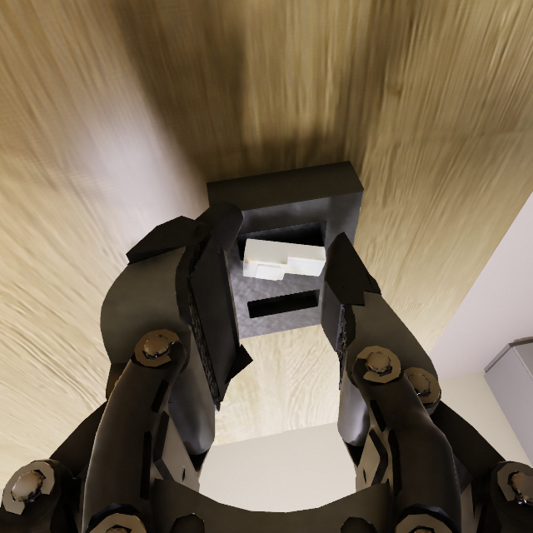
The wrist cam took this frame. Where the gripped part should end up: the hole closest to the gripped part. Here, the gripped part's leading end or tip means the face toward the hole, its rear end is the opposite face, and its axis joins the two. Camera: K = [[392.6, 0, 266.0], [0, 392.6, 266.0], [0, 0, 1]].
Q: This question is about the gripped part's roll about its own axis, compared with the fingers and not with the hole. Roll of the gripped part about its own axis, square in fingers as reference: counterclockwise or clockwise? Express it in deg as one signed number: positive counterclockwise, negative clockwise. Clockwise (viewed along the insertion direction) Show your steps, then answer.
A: Across its leading end, its midline runs from (245, 246) to (321, 254)
Square in the fingers, that would run from (245, 251) to (322, 249)
So it's rolled about 12° clockwise
=> -12
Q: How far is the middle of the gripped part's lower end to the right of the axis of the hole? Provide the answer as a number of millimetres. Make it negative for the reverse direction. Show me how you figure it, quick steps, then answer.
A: Leading end at (283, 250), hole at (282, 241)
Gap along the axis ≈ 3.7 mm
Pushed straight in, it lands at (281, 242)
Its miss has a component of 1.1 px left
Scale that way ≈ 2.96 px/mm
Offset = 1.1 / 2.96 = 0.4 mm
=> -0.4
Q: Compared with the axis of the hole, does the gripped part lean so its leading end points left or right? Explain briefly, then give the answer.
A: Leading end at (283, 250)
10 mm back along its center line: (284, 274)
If it were straight, that would be at (290, 274)
The difference has a component of 6.0 px left
At about 3.16 px/mm, that's 6.0 / 3.16 = 1.9 mm
Its rear end leans asin(1.9 / 10) = 11° that way, so its leading end points right
=> Right
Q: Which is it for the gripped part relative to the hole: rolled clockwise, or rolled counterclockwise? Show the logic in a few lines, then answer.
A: Across its leading end, its midline runs from (245, 246) to (321, 254)
Matched to the hole, that would run from (245, 251) to (322, 249)
So it's rolled about 11° clockwise
=> Clockwise
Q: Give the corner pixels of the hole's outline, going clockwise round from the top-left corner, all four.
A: (236, 235), (327, 220), (324, 246), (240, 260)
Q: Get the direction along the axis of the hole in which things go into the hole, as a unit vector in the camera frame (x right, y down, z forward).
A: [-0.18, -0.77, 0.61]
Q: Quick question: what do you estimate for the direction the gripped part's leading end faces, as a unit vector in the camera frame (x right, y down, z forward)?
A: [0.01, -0.79, 0.61]
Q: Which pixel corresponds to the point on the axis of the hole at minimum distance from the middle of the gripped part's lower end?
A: (284, 249)
